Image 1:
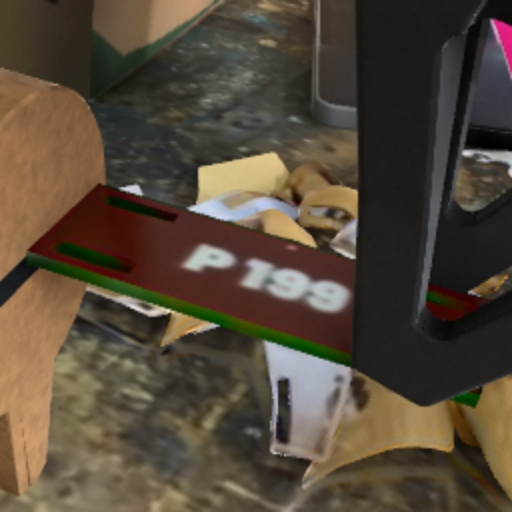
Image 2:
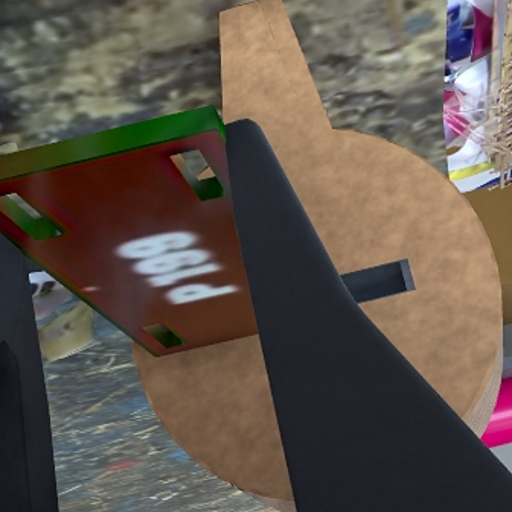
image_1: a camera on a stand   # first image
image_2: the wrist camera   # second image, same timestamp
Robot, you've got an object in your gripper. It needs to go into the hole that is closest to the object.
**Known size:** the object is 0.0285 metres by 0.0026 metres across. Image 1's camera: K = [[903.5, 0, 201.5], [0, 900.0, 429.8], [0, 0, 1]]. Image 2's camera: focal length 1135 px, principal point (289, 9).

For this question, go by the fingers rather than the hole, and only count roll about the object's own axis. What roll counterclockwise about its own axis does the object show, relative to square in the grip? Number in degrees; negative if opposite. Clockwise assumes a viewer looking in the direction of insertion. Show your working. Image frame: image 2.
Across its leading end, its midline runs from (154, 349) to (325, 310)
Square in the fingers, that would run from (155, 353) to (324, 306)
So it's rolled about 2° clockwise
Answer: -2
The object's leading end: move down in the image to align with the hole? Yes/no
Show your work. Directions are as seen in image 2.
Leading end at (239, 330), hole at (311, 298)
Gap along the axis ≈ 0.1 mm
Pushed straight in, it lands at (239, 330)
Its miss has a component of 28.6 px down in the image
Scale that way ≈ 6.18 px/mm
Offset = 28.6 / 6.18 = 4.6 mm
Answer: no
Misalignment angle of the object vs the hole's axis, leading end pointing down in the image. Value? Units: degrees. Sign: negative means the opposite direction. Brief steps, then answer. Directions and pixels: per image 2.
Leading end at (239, 330)
50 mm back along its center line: (157, 237)
If it were straight, that would be at (157, 233)
The difference has a component of 4.8 px down in the image
At about 7.84 px/mm, that's 4.8 / 7.84 = 0.6 mm
Its tail end leans asin(0.6 / 50) = 1° that way, so its leading end points up in the image
Answer: -1
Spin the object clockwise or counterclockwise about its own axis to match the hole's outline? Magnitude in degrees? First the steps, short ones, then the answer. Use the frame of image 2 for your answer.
Across its leading end, its midline runs from (154, 349) to (325, 310)
Matched to the hole, that would run from (154, 351) to (325, 309)
So it's rolled about 1° clockwise
Answer: 1 degree counterclockwise
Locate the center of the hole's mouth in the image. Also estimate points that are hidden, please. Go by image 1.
(31, 263)
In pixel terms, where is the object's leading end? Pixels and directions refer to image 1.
(64, 221)
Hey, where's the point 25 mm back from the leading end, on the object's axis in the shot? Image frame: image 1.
(188, 259)
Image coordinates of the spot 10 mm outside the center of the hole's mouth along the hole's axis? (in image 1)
(81, 280)
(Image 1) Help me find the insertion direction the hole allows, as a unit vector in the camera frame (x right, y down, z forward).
[-0.92, -0.33, 0.19]
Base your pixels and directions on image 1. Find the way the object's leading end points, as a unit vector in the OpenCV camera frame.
[-0.93, -0.32, 0.20]
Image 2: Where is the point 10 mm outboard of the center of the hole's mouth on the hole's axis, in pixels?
(301, 281)
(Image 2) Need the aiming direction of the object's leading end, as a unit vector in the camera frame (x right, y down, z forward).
[0.17, 0.47, 0.86]
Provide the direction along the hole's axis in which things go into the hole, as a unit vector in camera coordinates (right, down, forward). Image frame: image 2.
[0.17, 0.48, 0.86]
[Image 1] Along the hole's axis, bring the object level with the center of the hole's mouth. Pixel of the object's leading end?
(64, 220)
